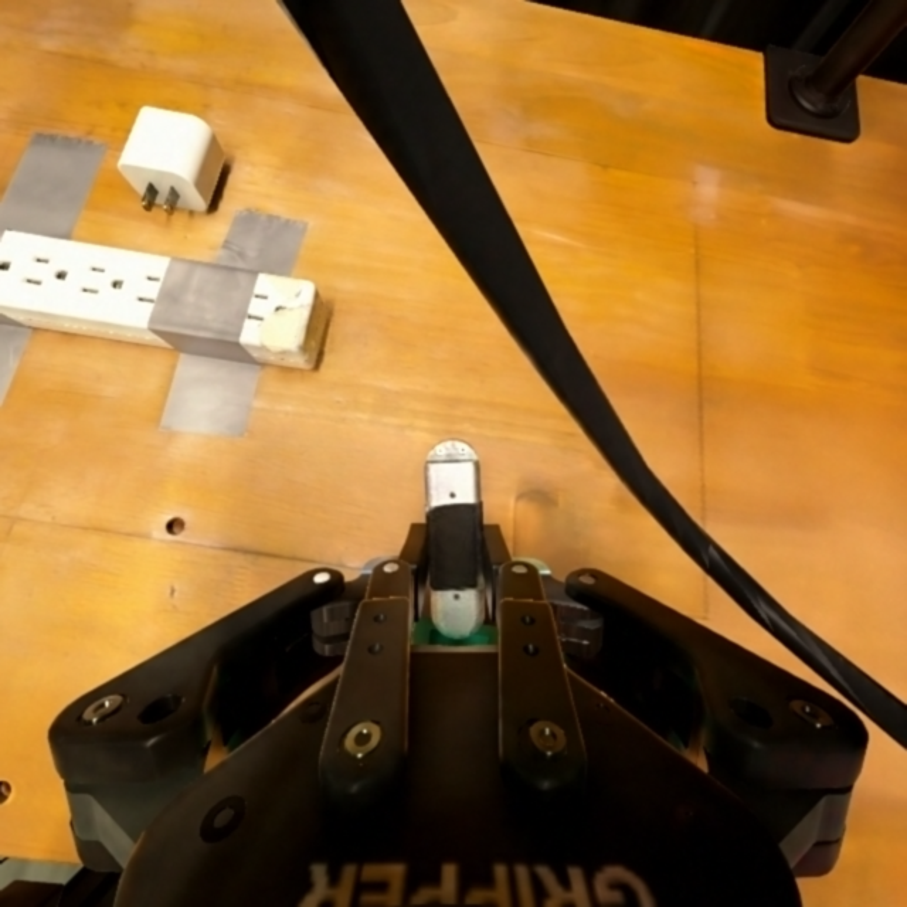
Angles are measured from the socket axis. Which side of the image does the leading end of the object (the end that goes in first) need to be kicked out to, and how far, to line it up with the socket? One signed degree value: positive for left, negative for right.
14°
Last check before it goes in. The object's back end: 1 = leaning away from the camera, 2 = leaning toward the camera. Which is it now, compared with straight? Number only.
1
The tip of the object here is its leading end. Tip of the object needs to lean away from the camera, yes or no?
Yes
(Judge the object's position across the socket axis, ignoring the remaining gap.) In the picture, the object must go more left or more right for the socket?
More right
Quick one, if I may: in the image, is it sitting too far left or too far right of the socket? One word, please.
left
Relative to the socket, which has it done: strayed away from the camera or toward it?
away
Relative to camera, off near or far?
Far
